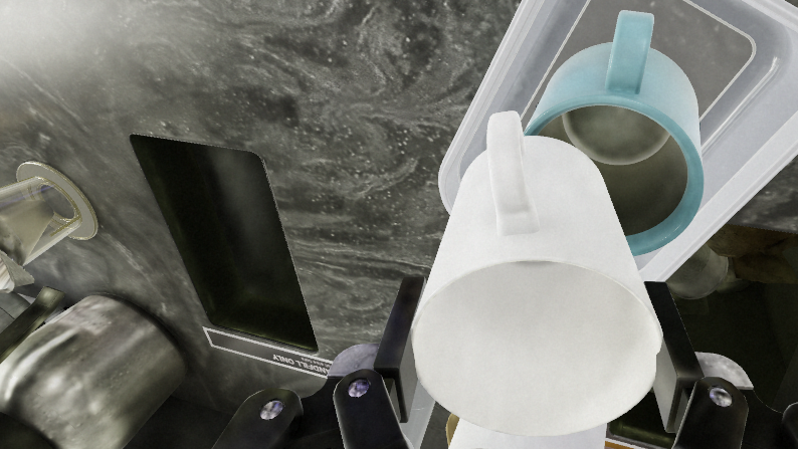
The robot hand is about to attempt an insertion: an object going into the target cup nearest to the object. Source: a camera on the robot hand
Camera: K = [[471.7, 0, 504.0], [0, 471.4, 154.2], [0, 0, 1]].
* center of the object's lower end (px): [532, 202]
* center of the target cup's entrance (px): [602, 184]
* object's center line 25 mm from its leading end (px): [532, 236]
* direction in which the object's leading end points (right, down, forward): [0.04, -0.45, 0.89]
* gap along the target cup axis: 0.87 cm
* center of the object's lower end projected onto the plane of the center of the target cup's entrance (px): [536, 191]
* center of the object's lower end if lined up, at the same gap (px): [600, 195]
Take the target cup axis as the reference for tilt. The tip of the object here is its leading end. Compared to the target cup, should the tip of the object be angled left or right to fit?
Right.
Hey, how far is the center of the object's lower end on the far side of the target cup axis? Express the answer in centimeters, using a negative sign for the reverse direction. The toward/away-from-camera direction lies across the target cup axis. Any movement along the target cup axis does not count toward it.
+1.45
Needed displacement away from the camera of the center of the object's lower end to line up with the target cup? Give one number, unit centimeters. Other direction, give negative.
-1.45
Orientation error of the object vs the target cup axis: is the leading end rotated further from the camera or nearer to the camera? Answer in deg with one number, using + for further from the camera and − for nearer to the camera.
+5
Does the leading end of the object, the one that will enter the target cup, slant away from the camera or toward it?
away
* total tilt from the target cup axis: 14°
